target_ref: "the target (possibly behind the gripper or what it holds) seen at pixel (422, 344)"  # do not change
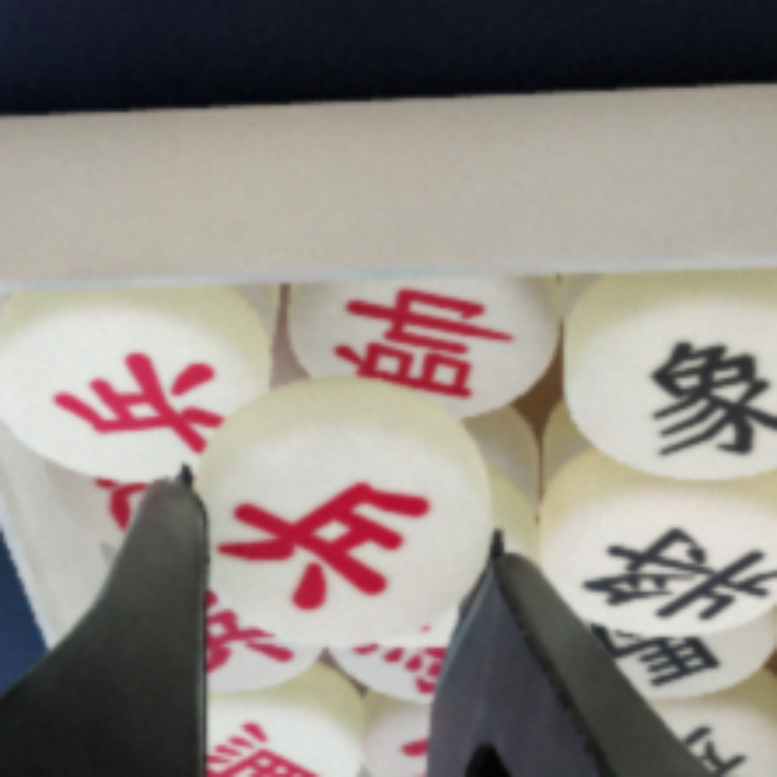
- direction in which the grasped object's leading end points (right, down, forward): [-0.01, -0.58, 0.81]
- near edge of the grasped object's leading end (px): (344, 366)
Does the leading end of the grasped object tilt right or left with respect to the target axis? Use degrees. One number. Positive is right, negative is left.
-4
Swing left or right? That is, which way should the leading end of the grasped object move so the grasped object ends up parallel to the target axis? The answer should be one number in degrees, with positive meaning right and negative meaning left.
4
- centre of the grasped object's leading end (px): (340, 479)
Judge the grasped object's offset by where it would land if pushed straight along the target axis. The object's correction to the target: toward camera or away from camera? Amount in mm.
Away from camera, 2.1 mm.
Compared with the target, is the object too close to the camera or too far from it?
Too close
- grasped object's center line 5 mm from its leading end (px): (341, 517)
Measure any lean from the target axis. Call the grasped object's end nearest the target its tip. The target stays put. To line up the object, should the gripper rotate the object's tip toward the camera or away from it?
Rotate the tip 11° toward the camera.
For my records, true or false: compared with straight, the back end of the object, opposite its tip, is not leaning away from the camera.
True
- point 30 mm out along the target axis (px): (409, 605)
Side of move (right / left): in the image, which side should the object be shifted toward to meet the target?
Right
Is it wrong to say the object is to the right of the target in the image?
Yes
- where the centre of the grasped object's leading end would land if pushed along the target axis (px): (352, 326)
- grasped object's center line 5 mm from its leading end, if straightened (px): (337, 524)
